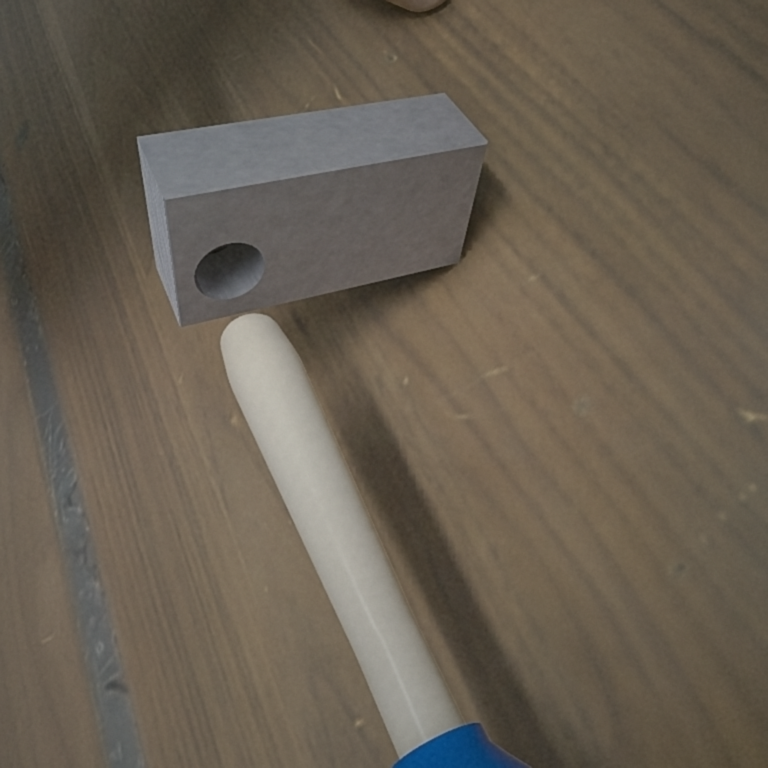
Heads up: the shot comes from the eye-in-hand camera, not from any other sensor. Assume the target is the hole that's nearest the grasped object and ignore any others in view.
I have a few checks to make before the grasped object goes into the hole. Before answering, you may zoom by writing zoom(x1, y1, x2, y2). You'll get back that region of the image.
zoom(50, 170, 460, 580)
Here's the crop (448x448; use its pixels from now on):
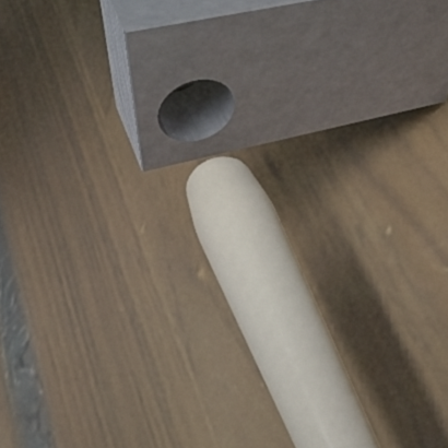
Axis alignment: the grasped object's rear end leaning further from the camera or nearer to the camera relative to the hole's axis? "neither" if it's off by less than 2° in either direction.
neither
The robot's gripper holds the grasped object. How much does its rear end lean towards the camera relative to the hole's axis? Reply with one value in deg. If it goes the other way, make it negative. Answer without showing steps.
+1
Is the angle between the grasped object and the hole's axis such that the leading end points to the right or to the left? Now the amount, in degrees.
1° right
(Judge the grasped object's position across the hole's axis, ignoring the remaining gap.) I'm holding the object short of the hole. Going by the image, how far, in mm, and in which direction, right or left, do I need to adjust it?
2.4 mm, right
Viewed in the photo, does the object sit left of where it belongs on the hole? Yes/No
Yes
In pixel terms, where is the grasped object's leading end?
[214, 174]
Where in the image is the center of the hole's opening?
[196, 111]
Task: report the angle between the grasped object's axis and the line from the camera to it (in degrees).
47
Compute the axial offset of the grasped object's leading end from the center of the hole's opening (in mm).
17.6
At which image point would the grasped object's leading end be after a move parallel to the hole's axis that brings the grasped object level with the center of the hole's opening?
[190, 123]
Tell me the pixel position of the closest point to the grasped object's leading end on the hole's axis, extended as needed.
[221, 163]
